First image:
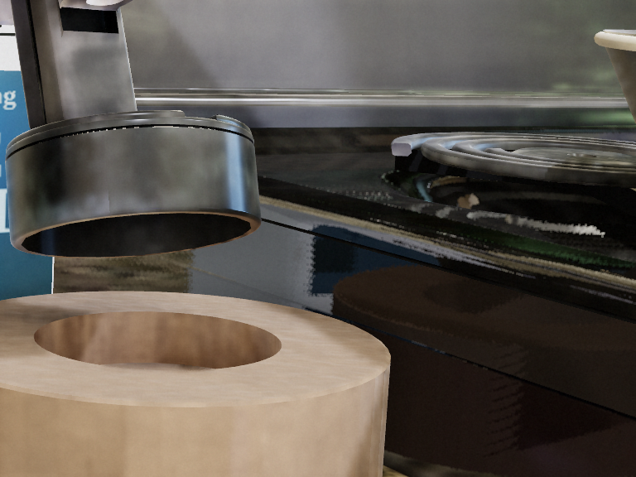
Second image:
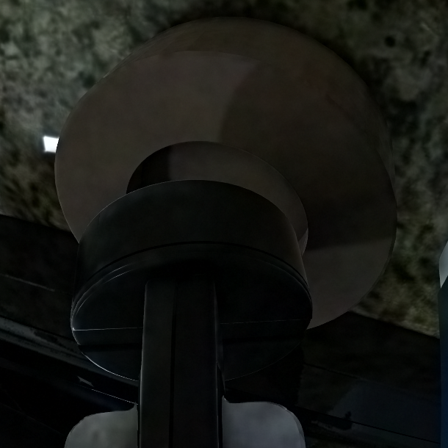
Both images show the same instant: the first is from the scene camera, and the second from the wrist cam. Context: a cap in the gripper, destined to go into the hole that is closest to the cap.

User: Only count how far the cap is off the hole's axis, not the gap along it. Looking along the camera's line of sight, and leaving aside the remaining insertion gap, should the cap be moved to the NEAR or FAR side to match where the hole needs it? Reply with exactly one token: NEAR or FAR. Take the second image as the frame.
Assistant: FAR

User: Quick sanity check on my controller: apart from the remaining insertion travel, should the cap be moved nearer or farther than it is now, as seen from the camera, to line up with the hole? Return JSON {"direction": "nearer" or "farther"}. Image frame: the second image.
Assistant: {"direction": "farther"}

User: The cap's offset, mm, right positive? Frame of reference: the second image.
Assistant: -2 mm

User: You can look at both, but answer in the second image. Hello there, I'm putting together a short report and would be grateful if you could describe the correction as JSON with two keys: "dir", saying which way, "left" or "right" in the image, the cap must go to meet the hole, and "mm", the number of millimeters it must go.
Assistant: {"dir": "right", "mm": 2}

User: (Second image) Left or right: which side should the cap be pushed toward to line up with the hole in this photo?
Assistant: right

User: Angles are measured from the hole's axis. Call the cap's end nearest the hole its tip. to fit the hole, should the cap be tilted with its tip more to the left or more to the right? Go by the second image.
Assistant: right

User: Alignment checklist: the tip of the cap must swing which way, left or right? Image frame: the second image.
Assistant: right

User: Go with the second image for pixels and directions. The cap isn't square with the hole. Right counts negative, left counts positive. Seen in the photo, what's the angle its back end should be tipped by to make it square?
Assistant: 21.1°
